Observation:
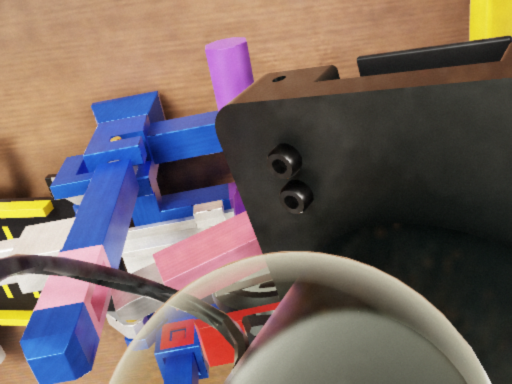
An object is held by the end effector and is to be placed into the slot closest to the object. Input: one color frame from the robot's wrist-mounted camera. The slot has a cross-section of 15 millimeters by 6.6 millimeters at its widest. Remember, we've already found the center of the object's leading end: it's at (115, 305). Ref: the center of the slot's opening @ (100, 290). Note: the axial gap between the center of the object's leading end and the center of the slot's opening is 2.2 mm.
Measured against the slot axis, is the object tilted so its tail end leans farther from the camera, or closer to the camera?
Farther
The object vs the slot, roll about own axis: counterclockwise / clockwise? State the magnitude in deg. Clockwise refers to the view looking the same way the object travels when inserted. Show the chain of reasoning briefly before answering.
Across its leading end, its midline runs from (111, 299) to (118, 311)
Matched to the slot, that would run from (111, 298) to (118, 311)
So it's rolled about 1° counterclockwise
Final answer: Counterclockwise, 1°
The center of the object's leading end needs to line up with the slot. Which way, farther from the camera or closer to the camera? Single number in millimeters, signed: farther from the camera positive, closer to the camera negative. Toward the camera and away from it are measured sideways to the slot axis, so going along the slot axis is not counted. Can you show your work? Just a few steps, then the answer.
Leading end at (115, 305), slot at (100, 290)
Gap along the axis ≈ 2.2 mm
Pushed straight in, it lands at (107, 306)
Its miss has a component of 3.9 px farther from the camera
Scale that way ≈ 1.28 px/mm
Offset = 3.9 / 1.28 = 3.0 mm
Final answer: -3.0
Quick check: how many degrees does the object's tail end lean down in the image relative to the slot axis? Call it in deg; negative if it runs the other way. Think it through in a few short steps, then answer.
Leading end at (115, 305)
30 mm back along its center line: (222, 254)
If it were straight, that would be at (231, 283)
The difference has a component of 30.8 px up in the image
At about 3.89 px/mm, that's 30.8 / 3.89 = 7.9 mm
Its tail end leans asin(7.9 / 30) = 15° that way, so its leading end points down in the image
Final answer: -15
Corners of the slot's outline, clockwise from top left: (102, 260), (109, 280), (99, 322), (90, 301)
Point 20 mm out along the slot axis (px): (179, 275)
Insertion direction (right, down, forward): [-0.98, 0.18, 0.02]
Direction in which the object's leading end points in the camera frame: [-0.89, 0.41, -0.19]
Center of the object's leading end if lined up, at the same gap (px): (109, 288)
